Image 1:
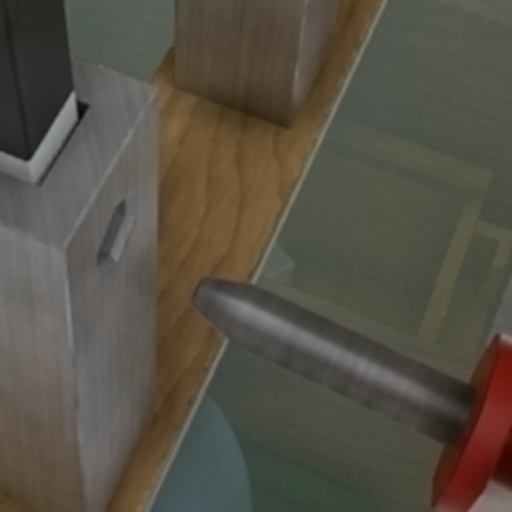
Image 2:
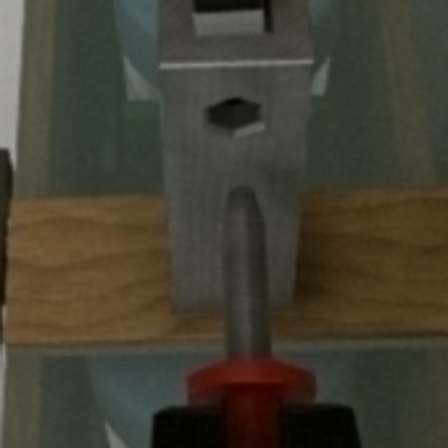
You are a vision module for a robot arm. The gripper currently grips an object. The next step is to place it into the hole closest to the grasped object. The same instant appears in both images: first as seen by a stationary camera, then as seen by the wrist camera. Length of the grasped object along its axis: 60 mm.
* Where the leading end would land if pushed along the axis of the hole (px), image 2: [238, 138]
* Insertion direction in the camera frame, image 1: [-0.89, -0.31, 0.35]
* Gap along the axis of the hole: 8.4 mm
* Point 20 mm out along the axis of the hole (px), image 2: [242, 246]
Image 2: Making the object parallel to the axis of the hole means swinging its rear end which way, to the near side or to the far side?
Near side
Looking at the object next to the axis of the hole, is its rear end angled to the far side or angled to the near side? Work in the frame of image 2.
Far side
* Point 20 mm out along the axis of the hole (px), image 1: [312, 316]
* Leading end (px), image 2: [240, 190]
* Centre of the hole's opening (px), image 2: [235, 117]
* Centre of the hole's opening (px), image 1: [115, 235]
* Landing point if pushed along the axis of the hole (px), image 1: [118, 258]
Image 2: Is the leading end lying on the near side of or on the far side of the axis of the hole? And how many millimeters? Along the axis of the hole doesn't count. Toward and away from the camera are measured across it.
5.0 mm to the far side
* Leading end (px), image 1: [195, 290]
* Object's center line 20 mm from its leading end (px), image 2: [247, 329]
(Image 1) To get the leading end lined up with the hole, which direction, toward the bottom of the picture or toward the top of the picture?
Up
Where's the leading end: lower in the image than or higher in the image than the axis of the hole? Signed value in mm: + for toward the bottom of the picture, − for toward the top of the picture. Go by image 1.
2.0
